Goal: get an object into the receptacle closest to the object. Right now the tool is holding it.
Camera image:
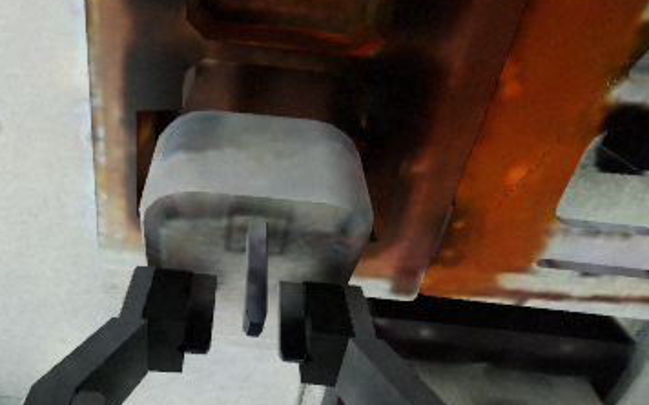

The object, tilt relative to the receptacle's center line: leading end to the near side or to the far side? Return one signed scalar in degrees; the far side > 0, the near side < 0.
-15

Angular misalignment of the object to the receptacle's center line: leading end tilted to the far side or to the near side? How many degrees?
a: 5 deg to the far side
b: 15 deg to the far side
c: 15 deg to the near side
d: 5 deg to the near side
c

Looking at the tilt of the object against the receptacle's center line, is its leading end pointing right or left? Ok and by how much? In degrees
0 deg
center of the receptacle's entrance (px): (263, 180)
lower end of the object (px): (249, 202)
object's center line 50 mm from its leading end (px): (242, 370)
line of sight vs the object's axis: 51 deg
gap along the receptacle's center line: 15 mm
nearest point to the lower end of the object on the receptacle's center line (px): (263, 206)
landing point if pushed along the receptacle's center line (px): (250, 176)
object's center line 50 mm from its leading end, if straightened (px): (243, 338)
